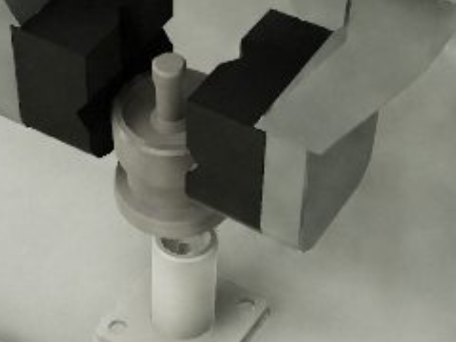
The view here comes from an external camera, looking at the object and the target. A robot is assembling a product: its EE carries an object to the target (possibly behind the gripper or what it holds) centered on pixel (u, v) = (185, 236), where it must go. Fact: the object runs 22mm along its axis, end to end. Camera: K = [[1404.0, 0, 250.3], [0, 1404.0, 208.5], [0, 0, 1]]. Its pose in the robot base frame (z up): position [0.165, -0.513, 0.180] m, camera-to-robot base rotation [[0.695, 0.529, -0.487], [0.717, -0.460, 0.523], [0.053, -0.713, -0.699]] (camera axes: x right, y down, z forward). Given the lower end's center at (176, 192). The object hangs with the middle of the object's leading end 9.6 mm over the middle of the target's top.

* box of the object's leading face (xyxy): [114, 146, 238, 241]
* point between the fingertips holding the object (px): (178, 155)
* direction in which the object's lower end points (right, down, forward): [0.00, 0.63, 0.78]
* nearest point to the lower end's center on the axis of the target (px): (186, 181)
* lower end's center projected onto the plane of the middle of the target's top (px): (175, 248)
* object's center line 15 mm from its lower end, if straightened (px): (178, 96)

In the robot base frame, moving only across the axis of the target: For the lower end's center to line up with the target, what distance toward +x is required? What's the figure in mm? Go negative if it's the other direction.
-0.7

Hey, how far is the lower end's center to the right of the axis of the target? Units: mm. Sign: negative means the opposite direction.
-1.2

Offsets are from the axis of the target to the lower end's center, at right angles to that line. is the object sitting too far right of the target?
no

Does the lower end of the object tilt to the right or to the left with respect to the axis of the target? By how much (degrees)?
3° right

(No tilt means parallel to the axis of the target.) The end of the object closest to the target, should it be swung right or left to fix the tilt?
It should be swung left.

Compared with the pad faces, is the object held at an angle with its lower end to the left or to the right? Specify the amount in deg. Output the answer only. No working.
0°

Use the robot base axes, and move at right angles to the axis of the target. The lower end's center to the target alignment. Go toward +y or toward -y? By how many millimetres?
2.2 mm +y

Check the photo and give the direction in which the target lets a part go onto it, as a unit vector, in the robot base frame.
[0.00, 0.00, -1.00]

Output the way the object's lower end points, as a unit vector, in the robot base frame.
[-0.05, 0.12, -0.99]

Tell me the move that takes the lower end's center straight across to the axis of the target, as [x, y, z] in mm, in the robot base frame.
[-0.7, 2.2, 0.0]

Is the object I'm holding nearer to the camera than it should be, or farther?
It's nearer than it should be.

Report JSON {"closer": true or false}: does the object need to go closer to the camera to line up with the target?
{"closer": false}

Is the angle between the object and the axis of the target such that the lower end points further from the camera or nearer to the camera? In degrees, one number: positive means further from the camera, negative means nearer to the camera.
7

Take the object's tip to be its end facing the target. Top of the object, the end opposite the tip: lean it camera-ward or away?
Away
